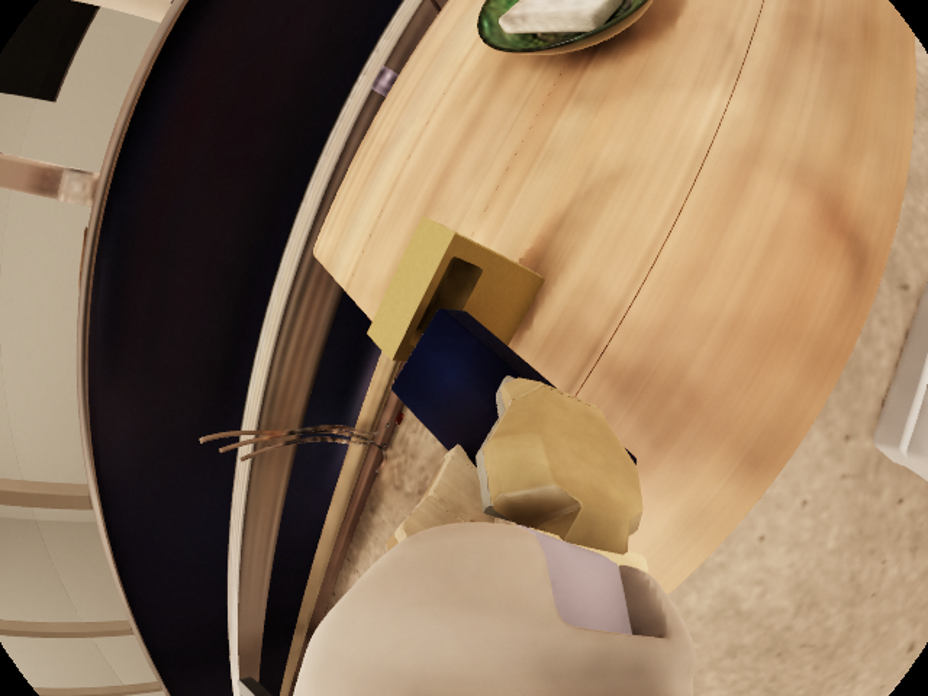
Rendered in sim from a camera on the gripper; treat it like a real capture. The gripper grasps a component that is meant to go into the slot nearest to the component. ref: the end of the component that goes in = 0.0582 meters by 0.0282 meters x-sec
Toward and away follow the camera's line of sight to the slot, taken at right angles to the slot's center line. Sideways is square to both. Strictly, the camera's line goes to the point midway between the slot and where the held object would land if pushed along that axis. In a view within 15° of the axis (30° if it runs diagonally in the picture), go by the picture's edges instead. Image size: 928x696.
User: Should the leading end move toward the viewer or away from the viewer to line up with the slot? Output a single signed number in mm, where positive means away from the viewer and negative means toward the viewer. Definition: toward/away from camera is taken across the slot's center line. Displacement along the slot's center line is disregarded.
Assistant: +4.5
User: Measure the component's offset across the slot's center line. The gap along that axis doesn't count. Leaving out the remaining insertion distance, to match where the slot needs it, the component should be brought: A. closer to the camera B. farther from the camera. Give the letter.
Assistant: B
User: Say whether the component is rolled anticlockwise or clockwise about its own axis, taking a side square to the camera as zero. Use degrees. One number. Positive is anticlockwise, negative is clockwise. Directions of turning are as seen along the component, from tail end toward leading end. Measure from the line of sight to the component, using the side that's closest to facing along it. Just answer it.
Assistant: +26
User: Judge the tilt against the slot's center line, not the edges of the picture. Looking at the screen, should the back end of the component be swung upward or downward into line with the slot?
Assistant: upward
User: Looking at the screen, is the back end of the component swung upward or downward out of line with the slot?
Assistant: downward
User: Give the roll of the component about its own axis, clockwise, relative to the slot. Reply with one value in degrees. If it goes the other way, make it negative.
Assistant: -1
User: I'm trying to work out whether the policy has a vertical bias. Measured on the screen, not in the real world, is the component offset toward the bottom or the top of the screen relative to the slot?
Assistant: Bottom
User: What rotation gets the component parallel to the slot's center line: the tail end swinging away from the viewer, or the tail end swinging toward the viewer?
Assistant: Toward
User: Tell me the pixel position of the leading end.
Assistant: (426, 348)
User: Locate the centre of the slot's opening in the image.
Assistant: (446, 306)
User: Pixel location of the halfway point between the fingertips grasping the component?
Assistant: (501, 419)
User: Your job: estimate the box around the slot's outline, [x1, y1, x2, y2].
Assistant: [408, 255, 484, 349]
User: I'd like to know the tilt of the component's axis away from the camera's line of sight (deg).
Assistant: 64°
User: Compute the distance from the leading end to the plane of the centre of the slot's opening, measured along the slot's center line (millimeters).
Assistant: 13.3 mm
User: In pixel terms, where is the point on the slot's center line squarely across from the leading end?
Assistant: (460, 316)
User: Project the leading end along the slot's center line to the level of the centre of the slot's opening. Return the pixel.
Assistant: (413, 336)
